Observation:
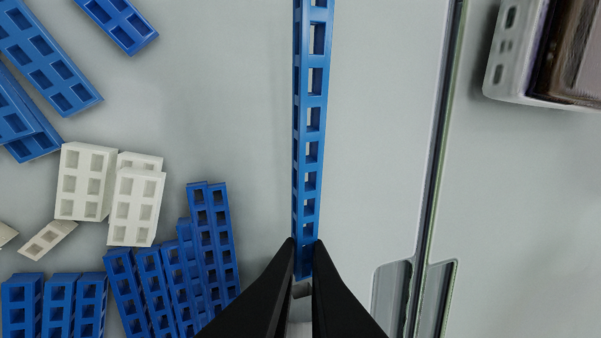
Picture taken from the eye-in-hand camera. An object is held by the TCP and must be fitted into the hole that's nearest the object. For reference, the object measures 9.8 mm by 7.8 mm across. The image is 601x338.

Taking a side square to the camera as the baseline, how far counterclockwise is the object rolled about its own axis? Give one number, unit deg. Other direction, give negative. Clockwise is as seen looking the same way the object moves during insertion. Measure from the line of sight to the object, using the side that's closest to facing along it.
24
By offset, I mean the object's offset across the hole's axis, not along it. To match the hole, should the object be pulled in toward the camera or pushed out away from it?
Pushed out
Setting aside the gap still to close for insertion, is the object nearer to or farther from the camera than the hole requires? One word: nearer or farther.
nearer
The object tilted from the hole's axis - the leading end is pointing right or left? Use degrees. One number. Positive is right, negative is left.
0
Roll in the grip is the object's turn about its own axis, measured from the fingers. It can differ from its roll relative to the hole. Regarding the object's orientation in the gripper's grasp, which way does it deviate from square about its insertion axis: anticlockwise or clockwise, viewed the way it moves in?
Anticlockwise
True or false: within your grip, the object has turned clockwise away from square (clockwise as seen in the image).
False
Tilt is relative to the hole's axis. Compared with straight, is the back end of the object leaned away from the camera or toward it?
Toward the camera
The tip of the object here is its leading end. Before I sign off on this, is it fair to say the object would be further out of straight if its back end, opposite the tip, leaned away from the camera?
No
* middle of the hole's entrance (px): (301, 290)
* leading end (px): (302, 272)
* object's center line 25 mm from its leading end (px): (304, 232)
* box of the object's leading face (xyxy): [290, 263, 315, 282]
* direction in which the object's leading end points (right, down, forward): [-0.02, 0.90, 0.44]
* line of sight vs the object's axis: 40 degrees
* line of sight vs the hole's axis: 49 degrees
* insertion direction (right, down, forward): [-0.02, 0.97, 0.23]
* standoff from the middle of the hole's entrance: 12 mm
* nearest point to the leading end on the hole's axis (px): (302, 268)
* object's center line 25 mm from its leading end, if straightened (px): (304, 225)
